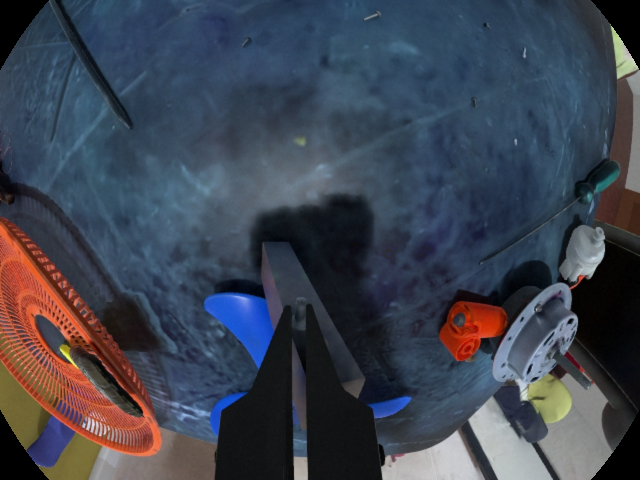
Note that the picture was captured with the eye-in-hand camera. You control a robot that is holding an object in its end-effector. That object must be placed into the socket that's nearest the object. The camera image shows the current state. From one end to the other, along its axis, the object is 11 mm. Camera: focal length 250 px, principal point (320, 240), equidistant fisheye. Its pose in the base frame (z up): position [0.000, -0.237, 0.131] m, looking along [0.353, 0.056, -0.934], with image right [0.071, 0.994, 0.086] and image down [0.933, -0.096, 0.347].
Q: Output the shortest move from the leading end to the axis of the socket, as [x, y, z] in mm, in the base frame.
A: [1.1, 5.5, 4.6]
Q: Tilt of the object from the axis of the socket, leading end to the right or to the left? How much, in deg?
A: 1° left
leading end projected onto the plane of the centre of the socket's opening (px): (297, 331)
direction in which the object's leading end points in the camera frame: [-0.14, 0.90, 0.42]
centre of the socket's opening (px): (317, 342)
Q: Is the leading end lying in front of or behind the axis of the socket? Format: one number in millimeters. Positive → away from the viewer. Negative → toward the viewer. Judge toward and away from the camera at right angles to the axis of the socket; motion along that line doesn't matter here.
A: 3.8
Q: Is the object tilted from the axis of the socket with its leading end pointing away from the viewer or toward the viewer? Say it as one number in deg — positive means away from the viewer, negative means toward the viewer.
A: 6
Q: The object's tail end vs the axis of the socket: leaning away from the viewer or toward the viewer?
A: toward
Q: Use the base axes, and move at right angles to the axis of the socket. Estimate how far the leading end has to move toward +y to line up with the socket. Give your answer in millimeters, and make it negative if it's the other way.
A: 5.5
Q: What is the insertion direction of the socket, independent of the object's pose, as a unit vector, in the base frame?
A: [0.98, -0.20, 0.00]
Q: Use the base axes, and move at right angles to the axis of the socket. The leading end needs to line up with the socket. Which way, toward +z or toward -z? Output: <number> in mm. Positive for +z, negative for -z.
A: 4.6
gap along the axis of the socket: 2.2 mm
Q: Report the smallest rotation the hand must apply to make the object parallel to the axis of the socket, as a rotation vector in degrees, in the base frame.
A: [-1, -5, 0]
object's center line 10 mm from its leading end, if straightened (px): (301, 299)
